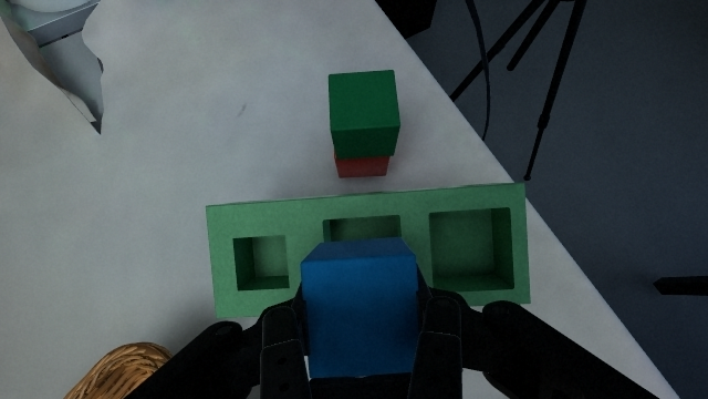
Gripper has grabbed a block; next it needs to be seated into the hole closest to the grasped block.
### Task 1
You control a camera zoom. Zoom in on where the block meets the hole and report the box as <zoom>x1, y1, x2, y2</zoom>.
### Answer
<zoom>300, 170, 480, 350</zoom>
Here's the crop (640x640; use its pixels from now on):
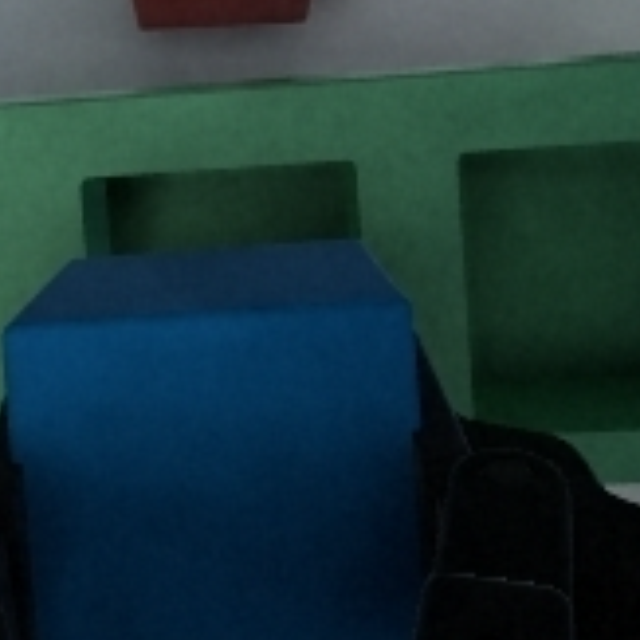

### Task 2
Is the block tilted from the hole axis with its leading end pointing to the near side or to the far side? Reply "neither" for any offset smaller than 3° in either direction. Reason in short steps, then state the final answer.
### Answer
If it were straight, the block would be seen about 19° from end-on
It's seen about 17° from end-on
Its tail end leans 19 - 17 = 2° to the near side, so its leading end points to the far side
Answer: neither

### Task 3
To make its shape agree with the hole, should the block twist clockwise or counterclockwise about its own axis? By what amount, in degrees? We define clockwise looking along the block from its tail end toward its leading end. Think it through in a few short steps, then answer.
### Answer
Across its leading end, its midline runs from [78, 408] to [373, 388]
Matched to the hole, that would run from [78, 407] to [373, 389]
So it's rolled about 0°
Answer: 0°

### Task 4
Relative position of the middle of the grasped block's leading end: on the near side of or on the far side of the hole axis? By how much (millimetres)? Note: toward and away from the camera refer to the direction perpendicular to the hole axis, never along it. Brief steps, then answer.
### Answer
Leading end at [225, 398], hole at [226, 310]
Gap along the axis ≈ 16.0 mm
Pushed straight in, it lands at [227, 369]
Its miss has a component of 58.5 px to the far side
Scale that way ≈ 5.48 px/mm
Offset = 58.5 / 5.48 = 10.7 mm
Answer: 10.7 mm to the far side

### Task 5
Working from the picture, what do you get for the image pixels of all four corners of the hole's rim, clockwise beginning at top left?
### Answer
[79, 178], [355, 159], [375, 443], [101, 457]

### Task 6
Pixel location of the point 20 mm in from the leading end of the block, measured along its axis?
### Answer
[223, 440]

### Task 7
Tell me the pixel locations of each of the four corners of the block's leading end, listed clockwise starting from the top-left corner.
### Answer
[66, 257], [361, 236], [385, 540], [91, 558]

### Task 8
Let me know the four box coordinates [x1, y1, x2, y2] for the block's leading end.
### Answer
[66, 236, 385, 558]

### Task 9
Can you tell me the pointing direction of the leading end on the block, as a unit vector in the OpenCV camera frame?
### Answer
[0.04, -0.02, 1.00]

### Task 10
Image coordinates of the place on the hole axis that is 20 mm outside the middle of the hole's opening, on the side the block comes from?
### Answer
[223, 340]

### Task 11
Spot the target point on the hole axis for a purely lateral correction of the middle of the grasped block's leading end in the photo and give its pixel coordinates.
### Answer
[223, 334]
